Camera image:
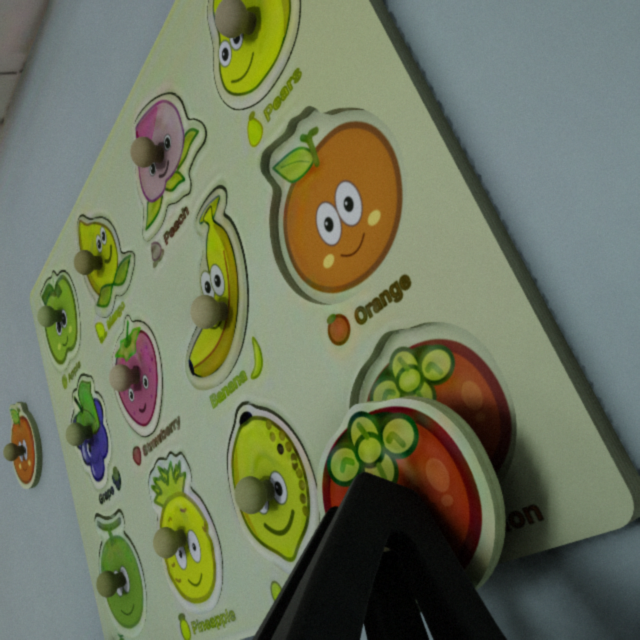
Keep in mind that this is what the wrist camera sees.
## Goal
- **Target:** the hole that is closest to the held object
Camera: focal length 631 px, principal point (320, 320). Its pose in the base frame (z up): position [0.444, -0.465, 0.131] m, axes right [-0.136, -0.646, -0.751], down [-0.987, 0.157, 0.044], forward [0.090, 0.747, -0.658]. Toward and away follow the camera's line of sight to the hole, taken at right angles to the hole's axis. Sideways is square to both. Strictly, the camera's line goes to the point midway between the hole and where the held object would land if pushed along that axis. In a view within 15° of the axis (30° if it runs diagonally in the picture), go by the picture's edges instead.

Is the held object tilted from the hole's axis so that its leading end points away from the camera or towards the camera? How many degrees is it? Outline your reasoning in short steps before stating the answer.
If it were straight, the held object would be seen about 45° from end-on
It's seen about 44° from end-on
Its back end leans 45 - 44 = 1° towards the camera, so its leading end points away from the camera
Answer: away, 1°

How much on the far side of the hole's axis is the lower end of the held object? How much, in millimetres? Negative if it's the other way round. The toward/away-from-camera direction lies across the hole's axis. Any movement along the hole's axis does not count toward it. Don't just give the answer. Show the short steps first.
Leading end at (403, 500), hole at (423, 422)
Gap along the axis ≈ 15.8 mm
Pushed straight in, it lands at (446, 485)
Its miss has a component of 2.6 px towards the camera
Scale that way ≈ 3.05 px/mm
Offset = 2.6 / 3.05 = 0.9 mm
Answer: -0.9

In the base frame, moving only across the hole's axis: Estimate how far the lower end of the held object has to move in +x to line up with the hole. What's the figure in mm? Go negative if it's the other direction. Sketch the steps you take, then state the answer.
Move down in the image ≈ -16.1 mm, along [-0.98, -0.21, 0.00]
Move away from the camera ≈ 0.9 mm, along [-0.21, 0.98, 0.00]
x: -16.1 × -0.98 + 0.9 × -0.21 = 15.6 mm
Answer: 15.6

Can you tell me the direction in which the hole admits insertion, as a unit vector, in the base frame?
[0.00, 0.00, -1.00]

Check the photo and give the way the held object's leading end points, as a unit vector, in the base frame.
[0.01, 0.01, -1.00]

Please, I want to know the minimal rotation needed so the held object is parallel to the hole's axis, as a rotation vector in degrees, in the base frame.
[-1, 1, 0]
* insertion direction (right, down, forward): [0.75, -0.04, 0.66]
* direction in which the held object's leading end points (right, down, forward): [0.74, -0.05, 0.67]
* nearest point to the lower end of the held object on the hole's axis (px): (380, 432)
